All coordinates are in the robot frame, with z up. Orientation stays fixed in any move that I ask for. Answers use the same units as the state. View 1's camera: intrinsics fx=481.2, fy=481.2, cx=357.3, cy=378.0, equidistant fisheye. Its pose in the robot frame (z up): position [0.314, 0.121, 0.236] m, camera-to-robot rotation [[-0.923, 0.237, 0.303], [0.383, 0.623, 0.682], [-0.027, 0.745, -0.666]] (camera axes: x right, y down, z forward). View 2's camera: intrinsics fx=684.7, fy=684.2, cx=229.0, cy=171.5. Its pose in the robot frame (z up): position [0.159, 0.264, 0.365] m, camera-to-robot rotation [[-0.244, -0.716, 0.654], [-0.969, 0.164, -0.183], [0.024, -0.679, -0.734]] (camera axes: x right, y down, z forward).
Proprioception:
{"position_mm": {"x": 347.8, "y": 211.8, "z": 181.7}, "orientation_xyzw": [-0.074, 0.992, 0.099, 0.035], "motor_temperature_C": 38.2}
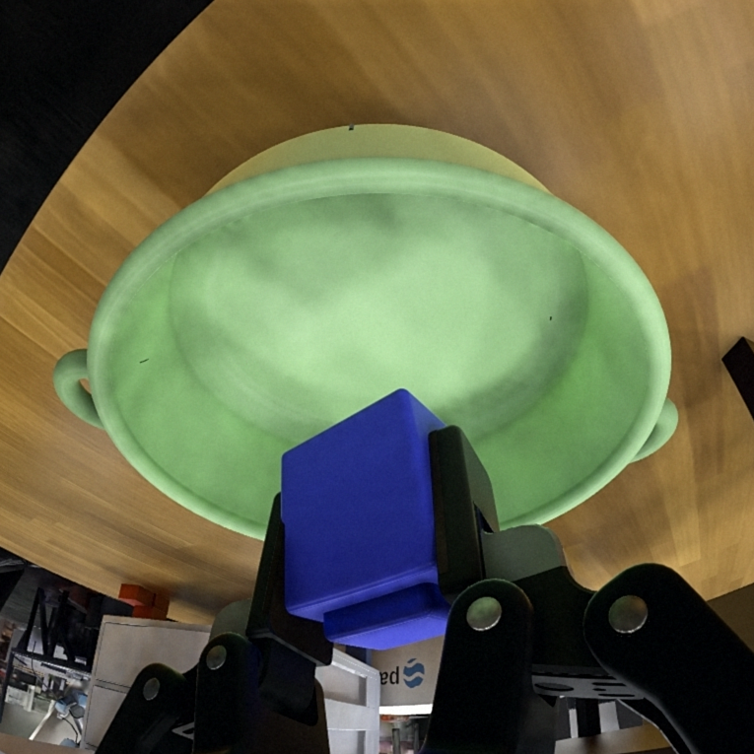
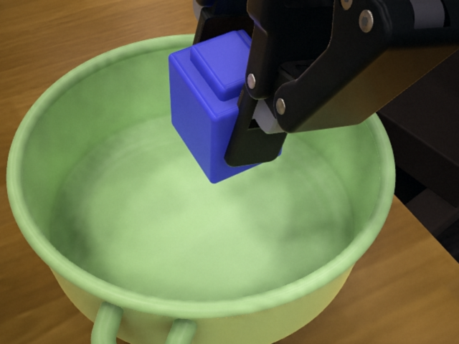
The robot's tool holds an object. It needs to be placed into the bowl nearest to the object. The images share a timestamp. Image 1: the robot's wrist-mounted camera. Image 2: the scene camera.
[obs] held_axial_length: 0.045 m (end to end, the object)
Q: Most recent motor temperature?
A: 38.2 C
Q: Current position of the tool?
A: {"x": 347.8, "y": 211.8, "z": 181.7}
